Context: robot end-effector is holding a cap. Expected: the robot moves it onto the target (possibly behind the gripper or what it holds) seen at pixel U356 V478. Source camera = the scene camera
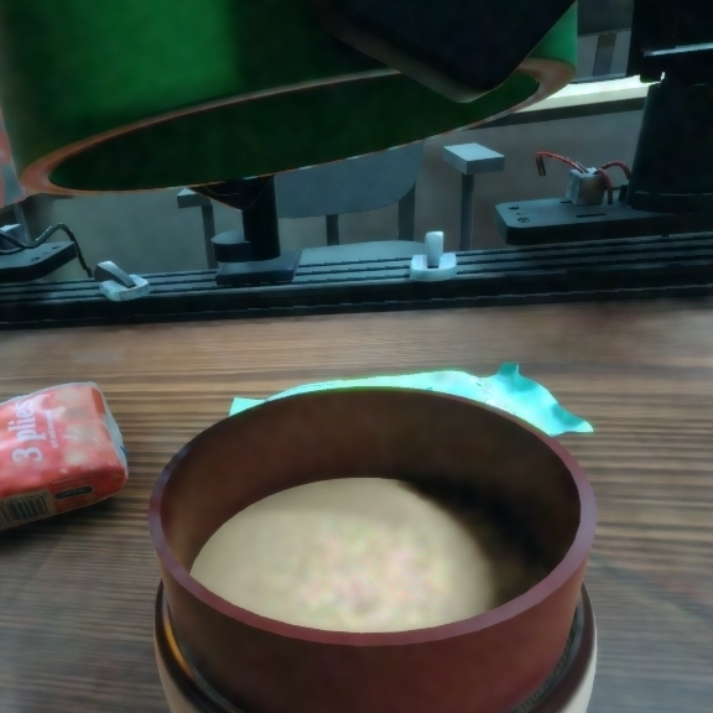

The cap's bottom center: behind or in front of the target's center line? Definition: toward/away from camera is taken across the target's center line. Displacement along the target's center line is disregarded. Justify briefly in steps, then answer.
Bottom at [282, 146], target at [356, 478]
Gap along the axis ≈ 40.2 mm
Pushed straight on, it lands at [304, 417]
Its miss has a component of 63.6 px away from the viewer
Scale that way ≈ 3.36 px/mm
Offset = 63.6 / 3.36 = 18.9 mm
Final answer: behind
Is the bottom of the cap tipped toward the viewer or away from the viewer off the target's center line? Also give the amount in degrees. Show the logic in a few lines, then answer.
If it were straight, the cap would be seen about 85° from end-on
It's seen about 97° from end-on
Its top leans 97 - 85 = 12° away from the viewer, so its bottom points toward the viewer
Final answer: 12° toward
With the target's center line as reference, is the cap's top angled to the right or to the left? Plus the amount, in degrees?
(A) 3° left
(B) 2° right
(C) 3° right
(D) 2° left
A
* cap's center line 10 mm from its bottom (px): [272, 57]
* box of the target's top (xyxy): [149, 387, 595, 646]
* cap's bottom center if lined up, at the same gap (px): [348, 156]
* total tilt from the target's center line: 12°
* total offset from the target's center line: 20.4 mm
